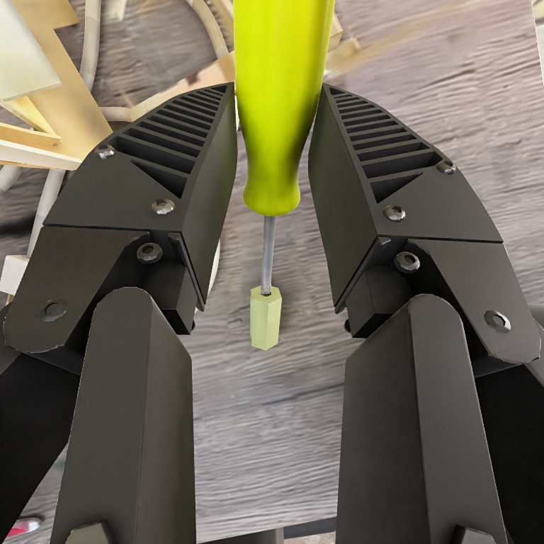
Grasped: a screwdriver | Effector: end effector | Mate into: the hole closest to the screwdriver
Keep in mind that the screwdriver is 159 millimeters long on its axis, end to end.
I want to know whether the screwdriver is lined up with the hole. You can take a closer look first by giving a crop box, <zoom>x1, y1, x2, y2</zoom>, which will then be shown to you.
<zoom>210, 250, 310, 350</zoom>
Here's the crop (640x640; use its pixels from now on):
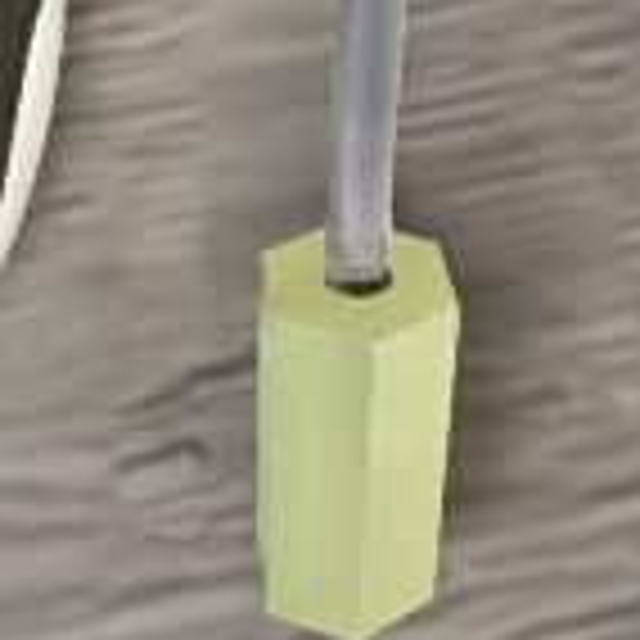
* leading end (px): (355, 278)
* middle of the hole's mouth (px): (358, 278)
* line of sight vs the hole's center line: 54°
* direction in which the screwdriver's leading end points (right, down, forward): [-0.06, 0.63, 0.77]
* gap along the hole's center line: 1.2 mm
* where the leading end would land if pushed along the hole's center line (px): (355, 287)
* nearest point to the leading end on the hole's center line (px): (358, 268)
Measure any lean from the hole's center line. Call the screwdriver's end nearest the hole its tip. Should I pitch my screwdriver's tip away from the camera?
No.
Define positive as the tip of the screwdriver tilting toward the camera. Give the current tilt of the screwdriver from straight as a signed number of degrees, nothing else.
-19
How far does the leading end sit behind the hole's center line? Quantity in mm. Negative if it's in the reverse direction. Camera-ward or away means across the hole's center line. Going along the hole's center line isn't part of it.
-1.6
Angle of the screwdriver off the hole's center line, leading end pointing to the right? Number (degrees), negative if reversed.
-1
